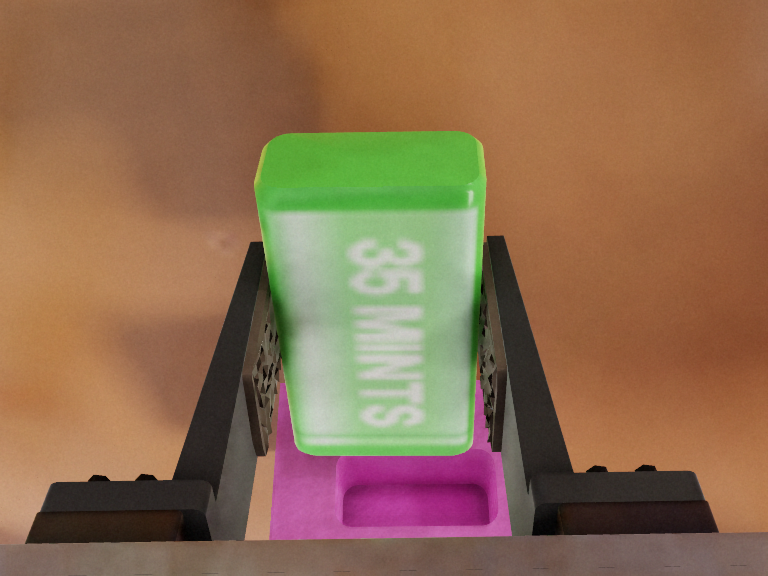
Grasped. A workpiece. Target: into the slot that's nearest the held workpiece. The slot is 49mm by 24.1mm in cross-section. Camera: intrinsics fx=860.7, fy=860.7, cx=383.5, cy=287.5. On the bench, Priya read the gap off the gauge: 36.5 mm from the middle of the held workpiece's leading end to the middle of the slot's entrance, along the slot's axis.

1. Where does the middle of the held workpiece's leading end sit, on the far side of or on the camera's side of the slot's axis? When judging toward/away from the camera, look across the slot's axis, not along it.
far side

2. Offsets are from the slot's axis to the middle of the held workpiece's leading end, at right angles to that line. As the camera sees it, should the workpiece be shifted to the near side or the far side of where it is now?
the near side

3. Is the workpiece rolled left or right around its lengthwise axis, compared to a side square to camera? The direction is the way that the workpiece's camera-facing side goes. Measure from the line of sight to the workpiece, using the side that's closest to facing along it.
left

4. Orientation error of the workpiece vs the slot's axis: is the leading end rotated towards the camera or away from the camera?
towards

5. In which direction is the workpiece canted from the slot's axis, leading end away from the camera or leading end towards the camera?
towards

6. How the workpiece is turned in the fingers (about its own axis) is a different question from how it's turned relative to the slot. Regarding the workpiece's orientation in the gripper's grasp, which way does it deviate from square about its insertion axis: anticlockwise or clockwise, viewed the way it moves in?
Clockwise

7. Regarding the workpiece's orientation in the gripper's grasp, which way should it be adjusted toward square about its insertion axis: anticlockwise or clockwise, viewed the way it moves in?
Anticlockwise

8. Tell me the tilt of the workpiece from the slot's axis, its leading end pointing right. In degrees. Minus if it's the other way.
0

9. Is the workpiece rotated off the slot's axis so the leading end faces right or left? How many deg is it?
0 deg

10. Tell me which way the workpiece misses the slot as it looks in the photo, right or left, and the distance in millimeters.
Left, 8.4 millimeters

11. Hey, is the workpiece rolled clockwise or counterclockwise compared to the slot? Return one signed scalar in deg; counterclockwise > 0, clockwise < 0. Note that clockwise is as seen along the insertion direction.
-1

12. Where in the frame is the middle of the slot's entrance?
[415, 487]

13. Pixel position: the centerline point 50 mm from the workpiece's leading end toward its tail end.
[377, 285]

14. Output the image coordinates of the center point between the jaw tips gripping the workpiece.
[378, 284]

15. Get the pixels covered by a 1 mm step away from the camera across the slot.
3.2

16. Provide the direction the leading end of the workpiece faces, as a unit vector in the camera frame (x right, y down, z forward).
[0.03, 0.76, 0.65]

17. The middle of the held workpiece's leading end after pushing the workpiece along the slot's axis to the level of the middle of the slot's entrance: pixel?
[387, 473]

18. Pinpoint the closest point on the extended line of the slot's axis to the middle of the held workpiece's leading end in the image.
[416, 439]
